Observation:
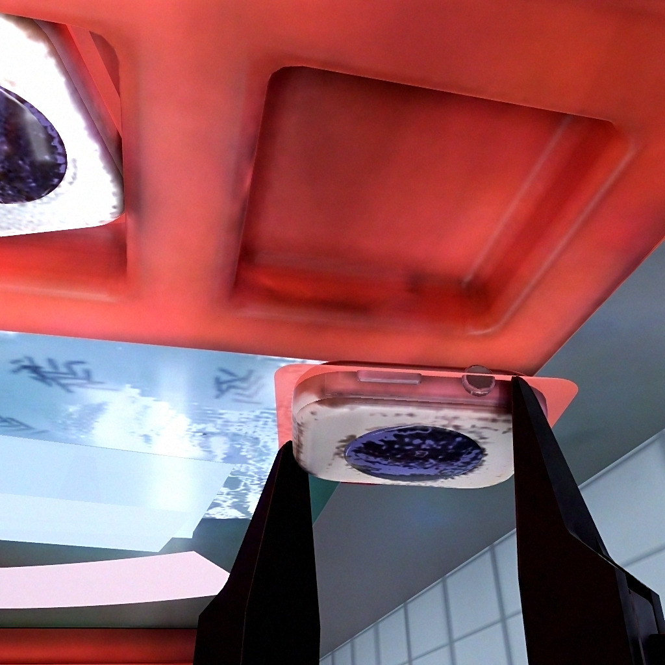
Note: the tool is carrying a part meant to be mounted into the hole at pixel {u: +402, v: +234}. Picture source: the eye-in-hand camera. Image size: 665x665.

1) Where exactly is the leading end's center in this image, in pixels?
(411,408)
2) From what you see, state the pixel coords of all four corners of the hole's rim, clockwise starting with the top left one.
(261,58), (647,128), (487,339), (222,311)
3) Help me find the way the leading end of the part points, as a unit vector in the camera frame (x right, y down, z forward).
[0.04, -0.84, 0.55]
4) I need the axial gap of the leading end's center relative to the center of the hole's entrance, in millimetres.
20.4
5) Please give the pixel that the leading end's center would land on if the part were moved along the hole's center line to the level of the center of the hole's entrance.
(402,322)
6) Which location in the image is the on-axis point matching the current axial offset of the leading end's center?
(413,329)
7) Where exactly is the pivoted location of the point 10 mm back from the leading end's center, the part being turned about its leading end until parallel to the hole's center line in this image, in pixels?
(416,456)
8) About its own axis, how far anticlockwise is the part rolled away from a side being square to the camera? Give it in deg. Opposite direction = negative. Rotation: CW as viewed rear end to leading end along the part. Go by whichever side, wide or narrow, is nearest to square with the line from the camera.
-8.6
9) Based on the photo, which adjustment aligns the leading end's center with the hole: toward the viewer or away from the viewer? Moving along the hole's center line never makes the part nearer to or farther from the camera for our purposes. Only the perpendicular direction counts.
Toward
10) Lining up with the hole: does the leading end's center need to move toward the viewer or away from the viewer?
Toward
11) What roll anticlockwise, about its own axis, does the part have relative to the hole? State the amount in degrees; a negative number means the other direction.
10.5
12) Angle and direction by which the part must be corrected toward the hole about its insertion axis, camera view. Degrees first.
10.5° clockwise
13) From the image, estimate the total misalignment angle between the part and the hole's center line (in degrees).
4.1
